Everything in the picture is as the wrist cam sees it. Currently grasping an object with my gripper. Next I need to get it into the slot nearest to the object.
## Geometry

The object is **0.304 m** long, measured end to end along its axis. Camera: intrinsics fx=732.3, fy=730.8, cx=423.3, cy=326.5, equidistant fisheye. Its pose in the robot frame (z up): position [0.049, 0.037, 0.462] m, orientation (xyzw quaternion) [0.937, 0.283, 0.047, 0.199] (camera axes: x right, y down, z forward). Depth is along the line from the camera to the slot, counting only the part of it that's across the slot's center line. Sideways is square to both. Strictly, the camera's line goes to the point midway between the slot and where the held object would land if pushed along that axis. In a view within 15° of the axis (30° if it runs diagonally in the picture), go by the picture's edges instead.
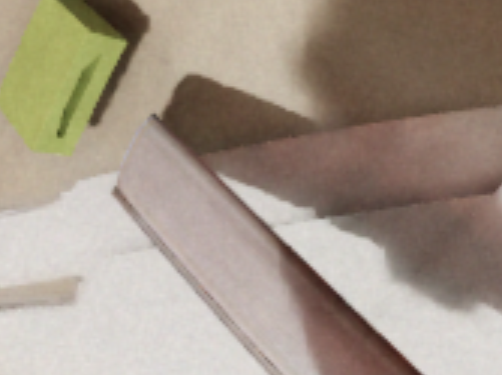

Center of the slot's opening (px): [76, 95]
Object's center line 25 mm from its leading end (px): [168, 194]
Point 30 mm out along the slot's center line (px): [116, 139]
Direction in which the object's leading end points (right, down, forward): [-0.69, -0.64, 0.33]
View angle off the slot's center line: 40°
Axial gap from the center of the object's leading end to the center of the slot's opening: 29.1 mm
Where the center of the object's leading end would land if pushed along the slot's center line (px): [90, 111]
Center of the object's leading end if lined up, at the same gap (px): [115, 138]
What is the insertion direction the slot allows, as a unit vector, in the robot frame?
[-0.85, 0.00, -0.52]
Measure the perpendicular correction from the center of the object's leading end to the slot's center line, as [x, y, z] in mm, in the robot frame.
[-4.6, 4.8, 7.5]
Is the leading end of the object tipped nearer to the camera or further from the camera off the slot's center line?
Further
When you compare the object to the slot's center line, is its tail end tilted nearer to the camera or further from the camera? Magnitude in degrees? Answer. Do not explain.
2° nearer
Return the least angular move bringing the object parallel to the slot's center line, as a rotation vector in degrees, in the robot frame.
[0, 2, 0]
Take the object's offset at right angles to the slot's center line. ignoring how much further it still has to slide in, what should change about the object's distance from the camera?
make it closer
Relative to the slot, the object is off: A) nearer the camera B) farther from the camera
B
